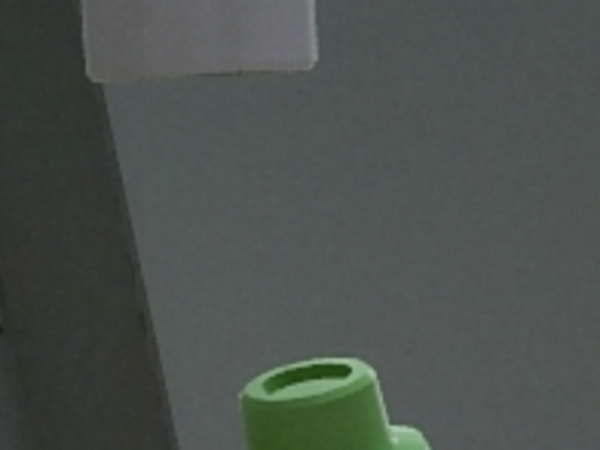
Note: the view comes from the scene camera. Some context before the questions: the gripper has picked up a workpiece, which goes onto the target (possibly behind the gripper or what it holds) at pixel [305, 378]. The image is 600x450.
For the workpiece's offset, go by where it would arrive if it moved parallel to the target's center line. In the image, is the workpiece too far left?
Yes
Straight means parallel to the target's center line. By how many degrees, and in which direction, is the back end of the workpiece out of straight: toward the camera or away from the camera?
14°, away from the camera
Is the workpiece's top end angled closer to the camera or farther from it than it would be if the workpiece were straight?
It's angled farther from the camera.
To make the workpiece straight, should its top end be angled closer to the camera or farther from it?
It should be angled closer to the camera.
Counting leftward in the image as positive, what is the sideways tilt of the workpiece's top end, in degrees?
-8°
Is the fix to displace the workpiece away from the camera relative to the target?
No
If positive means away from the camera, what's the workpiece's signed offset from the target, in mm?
+1.3 mm
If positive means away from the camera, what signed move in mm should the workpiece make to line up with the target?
-1.3 mm
